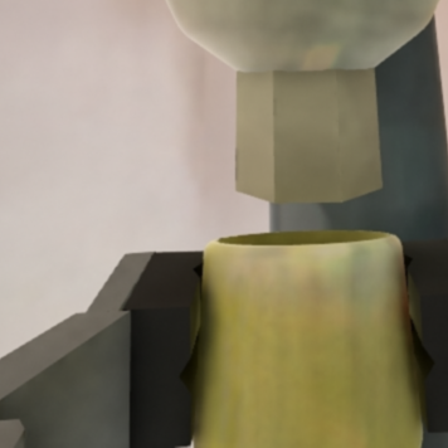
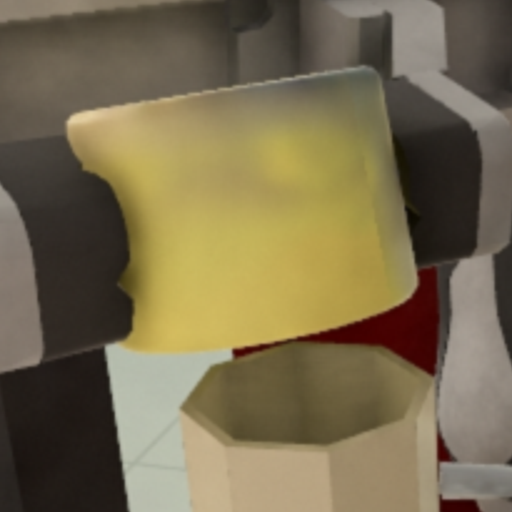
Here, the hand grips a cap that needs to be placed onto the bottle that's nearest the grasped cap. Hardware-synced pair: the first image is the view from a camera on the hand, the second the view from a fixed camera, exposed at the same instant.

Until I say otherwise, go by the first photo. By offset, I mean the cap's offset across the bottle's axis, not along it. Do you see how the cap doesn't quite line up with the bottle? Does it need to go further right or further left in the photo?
It needs to go further right.
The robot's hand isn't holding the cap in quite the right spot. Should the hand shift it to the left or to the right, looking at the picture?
It should shift it to the right.
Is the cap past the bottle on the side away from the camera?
No
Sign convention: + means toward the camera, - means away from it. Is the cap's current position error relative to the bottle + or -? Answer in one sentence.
The error is +.
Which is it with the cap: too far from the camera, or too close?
Too close to the camera, 5 mm.
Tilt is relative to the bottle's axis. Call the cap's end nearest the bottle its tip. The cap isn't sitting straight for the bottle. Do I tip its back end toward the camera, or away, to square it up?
Away
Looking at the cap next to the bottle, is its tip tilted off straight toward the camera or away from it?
Its tip is tilted off away from the camera.
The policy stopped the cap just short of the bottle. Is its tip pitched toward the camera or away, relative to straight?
Its tip is pitched away from the camera.
